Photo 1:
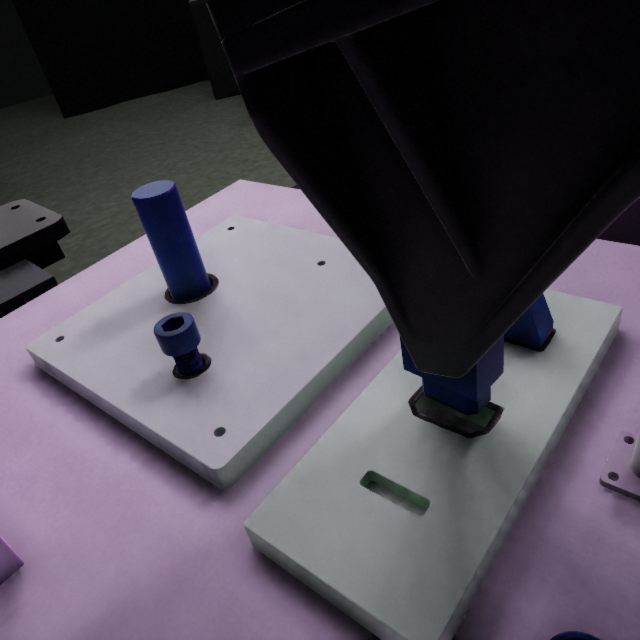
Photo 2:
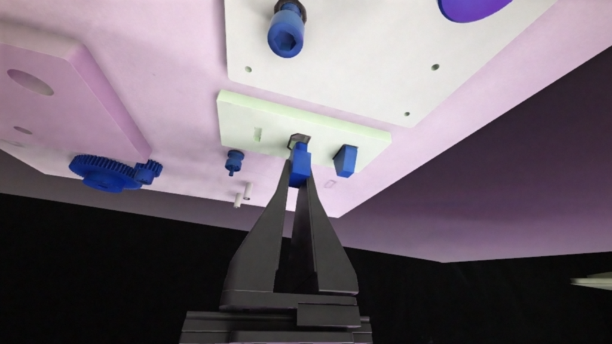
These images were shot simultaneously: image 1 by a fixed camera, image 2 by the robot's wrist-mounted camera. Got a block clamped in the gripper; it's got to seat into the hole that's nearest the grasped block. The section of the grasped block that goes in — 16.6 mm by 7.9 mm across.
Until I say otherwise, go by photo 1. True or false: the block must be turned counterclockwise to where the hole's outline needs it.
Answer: True
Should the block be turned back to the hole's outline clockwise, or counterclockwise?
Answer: counterclockwise
